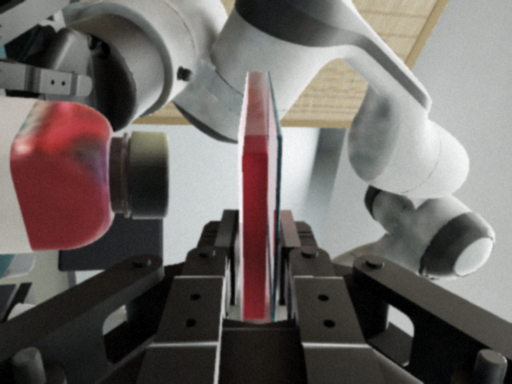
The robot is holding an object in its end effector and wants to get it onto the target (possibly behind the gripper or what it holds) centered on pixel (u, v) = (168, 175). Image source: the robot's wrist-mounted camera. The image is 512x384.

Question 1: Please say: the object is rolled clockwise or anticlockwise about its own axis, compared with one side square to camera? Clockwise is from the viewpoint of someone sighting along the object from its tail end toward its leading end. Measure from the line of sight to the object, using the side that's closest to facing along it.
Anticlockwise

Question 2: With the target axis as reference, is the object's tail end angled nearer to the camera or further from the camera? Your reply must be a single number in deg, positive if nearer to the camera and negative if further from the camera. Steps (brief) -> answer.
Leading end at (245, 179)
10 mm back along its center line: (264, 180)
If it were straight, that would be at (264, 180)
The difference has a component of 1.4 px nearer to the camera
At about 0.55 px/mm, that's 1.4 / 0.55 = 2.5 mm
Its tail end leans asin(2.5 / 10) = 14° that way, so its leading end points further from the camera
Answer: 14

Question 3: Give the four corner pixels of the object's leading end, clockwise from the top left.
(247, 70), (248, 198), (241, 344), (237, 137)

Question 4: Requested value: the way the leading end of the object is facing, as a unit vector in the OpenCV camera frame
[-1.00, -0.01, 0.00]

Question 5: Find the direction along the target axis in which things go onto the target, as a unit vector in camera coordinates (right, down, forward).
[-0.97, 0.00, -0.26]

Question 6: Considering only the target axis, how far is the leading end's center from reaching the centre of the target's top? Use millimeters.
37.1 mm

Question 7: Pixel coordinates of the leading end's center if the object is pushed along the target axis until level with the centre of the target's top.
(169, 178)

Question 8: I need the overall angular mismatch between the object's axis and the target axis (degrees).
15
